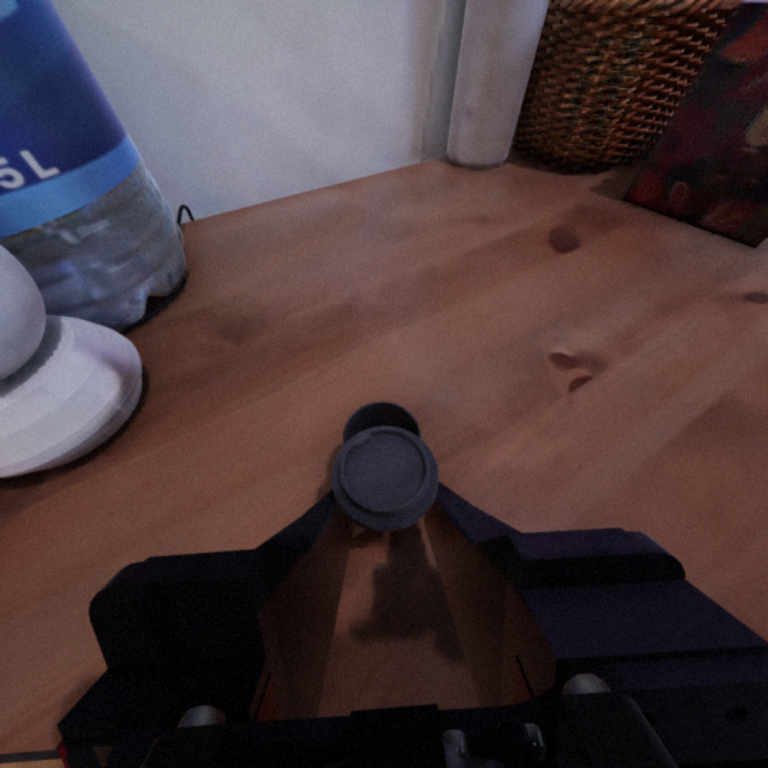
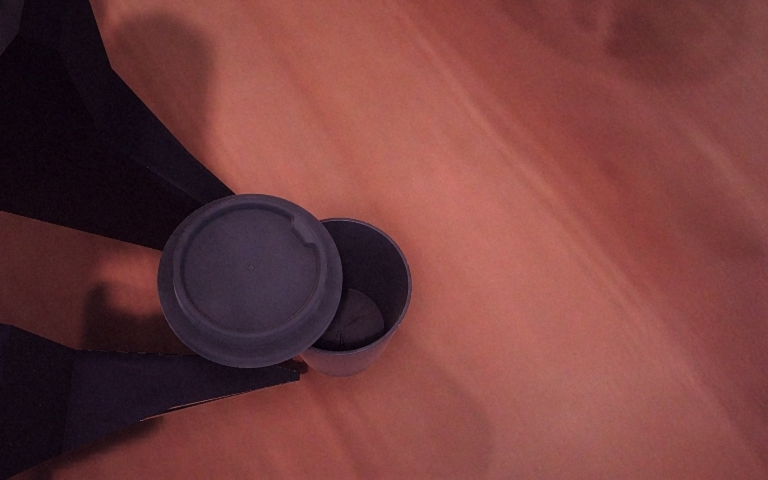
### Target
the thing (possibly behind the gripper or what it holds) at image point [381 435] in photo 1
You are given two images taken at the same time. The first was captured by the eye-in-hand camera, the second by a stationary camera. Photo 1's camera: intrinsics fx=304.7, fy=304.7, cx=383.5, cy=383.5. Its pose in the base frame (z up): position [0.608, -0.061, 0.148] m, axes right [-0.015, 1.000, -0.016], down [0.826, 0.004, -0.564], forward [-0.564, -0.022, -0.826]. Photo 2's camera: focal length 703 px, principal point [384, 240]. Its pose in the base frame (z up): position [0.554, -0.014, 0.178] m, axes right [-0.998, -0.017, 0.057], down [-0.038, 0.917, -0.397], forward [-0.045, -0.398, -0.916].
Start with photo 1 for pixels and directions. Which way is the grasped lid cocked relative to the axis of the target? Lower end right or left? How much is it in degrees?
Right, 1 degree
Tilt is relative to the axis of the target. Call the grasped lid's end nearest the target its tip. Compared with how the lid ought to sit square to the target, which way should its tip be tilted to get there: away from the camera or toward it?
Away from the camera
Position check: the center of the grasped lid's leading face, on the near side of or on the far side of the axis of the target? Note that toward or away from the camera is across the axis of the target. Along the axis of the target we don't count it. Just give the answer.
Near side
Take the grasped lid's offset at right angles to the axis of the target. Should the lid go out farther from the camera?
Yes
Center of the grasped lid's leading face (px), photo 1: [385, 475]
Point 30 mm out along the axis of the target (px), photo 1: [379, 393]
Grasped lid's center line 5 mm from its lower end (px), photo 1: [384, 469]
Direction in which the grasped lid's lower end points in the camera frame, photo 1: [0.03, 0.63, 0.77]
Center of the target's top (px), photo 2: [339, 283]
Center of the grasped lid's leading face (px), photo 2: [252, 279]
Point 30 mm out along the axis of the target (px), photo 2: [338, 223]
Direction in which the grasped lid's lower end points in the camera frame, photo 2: [-0.14, 0.41, 0.90]
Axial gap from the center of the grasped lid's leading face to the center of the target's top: 5 mm
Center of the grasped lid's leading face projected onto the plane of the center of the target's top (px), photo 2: [254, 287]
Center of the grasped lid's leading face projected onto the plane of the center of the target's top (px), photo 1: [385, 479]
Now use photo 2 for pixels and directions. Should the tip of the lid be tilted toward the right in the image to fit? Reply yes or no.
yes
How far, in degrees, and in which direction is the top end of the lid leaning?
5° to the right
